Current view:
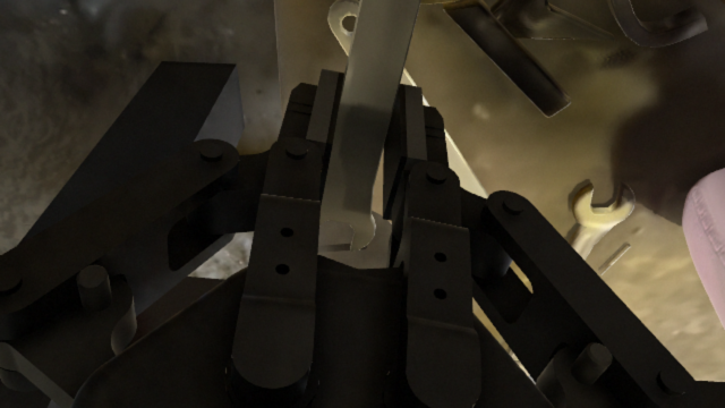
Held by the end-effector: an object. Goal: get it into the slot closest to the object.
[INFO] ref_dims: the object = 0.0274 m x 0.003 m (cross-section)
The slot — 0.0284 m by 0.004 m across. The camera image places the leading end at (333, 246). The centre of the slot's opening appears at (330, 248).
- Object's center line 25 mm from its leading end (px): (343, 200)
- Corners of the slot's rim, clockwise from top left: (296, 247), (367, 242), (366, 249), (294, 254)
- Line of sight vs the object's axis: 40 degrees
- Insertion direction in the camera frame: [0.14, 0.78, 0.62]
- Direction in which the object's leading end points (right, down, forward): [-0.18, 0.68, 0.71]
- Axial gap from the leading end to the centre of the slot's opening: 5.6 mm
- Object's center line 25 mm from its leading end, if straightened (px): (321, 193)
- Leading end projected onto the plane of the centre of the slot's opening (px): (335, 256)
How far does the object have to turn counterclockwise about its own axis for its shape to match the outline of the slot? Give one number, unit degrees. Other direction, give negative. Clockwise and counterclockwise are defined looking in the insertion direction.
1
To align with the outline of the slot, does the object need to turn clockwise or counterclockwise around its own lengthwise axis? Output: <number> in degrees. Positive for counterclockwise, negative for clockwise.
1
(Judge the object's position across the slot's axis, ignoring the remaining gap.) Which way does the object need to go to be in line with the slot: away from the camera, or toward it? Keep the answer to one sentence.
It needs to go away from the camera.
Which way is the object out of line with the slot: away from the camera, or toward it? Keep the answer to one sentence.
It is out of line toward the camera.
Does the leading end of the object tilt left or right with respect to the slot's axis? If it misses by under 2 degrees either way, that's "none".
Left
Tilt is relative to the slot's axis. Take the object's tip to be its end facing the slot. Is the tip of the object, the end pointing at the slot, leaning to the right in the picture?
No
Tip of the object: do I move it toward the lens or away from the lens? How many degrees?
Toward the lens, 11°
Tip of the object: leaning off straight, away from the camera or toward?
Away
